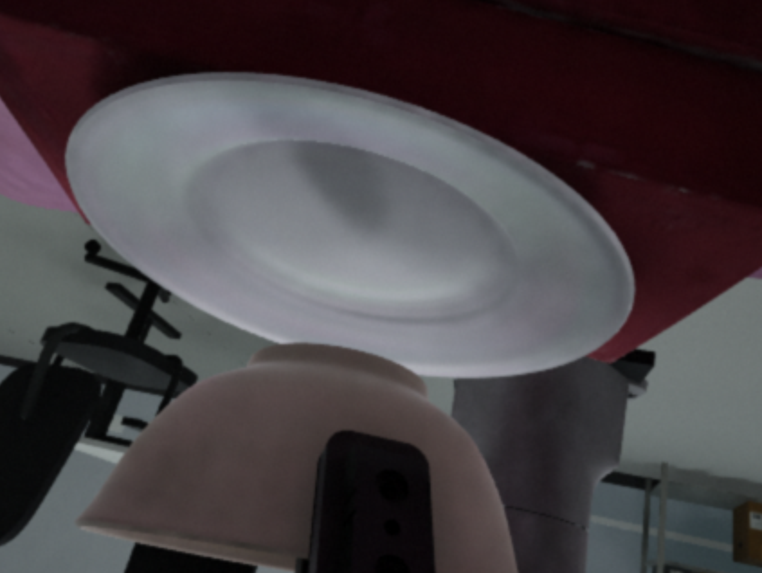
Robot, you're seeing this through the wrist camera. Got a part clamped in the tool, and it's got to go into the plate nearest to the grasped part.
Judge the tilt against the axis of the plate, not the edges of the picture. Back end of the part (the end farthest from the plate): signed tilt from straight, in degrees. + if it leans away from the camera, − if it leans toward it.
-3°
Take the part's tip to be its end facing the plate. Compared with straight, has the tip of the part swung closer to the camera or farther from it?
farther
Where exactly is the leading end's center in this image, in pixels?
(338, 379)
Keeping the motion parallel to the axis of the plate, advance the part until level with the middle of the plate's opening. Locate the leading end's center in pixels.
(363, 287)
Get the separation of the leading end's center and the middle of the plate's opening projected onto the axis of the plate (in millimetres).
33 mm
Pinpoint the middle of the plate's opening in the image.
(341, 280)
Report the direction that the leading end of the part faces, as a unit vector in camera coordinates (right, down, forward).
[0.15, -0.89, 0.43]
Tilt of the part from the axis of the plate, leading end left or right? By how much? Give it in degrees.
left, 4 deg
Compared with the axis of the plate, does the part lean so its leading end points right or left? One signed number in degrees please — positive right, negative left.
-4
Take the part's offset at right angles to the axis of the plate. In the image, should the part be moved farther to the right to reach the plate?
No
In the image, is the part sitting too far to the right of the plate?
Yes
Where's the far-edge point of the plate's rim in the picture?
(323, 354)
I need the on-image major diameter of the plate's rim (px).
544 px
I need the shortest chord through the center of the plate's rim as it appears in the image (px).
242 px
